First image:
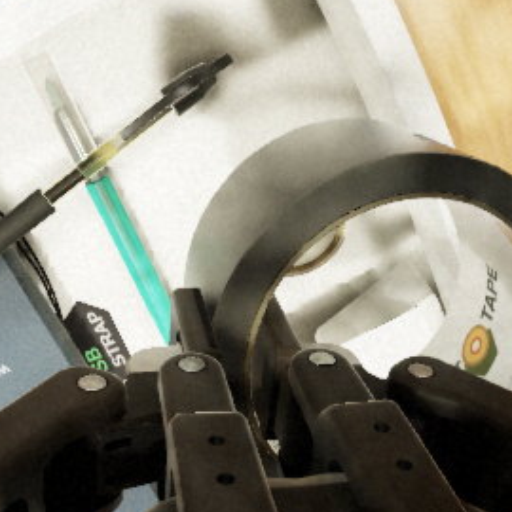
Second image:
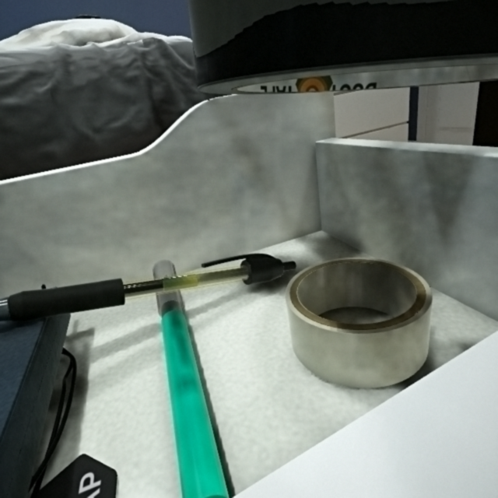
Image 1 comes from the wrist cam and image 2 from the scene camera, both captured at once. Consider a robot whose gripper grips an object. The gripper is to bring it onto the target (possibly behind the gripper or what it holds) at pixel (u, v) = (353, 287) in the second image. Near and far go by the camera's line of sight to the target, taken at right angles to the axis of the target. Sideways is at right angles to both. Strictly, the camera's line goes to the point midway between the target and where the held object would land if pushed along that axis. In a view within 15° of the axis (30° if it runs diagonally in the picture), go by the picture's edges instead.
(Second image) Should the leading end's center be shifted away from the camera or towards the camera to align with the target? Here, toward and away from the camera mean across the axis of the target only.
towards

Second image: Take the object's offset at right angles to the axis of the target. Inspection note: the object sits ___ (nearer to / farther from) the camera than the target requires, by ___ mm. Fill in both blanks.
Farther from, 3.5 mm

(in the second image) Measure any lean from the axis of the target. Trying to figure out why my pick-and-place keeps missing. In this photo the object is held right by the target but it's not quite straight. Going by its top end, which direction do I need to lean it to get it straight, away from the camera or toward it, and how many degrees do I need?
Toward the camera, 3°

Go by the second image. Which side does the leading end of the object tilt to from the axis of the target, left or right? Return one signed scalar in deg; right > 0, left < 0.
-6

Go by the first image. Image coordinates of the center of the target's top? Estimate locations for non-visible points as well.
(288, 218)

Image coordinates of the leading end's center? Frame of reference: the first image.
(345, 280)

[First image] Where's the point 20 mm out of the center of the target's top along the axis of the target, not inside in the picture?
(296, 237)

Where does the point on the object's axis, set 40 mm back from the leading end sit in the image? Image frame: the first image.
(394, 340)

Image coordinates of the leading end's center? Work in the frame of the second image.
(376, 86)

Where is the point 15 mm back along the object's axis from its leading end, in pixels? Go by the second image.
(383, 20)

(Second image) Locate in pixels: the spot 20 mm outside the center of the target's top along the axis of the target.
(351, 235)

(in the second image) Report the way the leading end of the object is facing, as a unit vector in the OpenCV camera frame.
[0.05, 0.91, 0.41]

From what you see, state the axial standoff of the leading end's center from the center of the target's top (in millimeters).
62.6 mm

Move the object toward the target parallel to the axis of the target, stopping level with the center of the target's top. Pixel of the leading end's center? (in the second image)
(377, 282)

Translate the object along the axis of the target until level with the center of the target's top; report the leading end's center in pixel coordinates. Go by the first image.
(310, 214)

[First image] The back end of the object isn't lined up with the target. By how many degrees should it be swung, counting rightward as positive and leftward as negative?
-6°
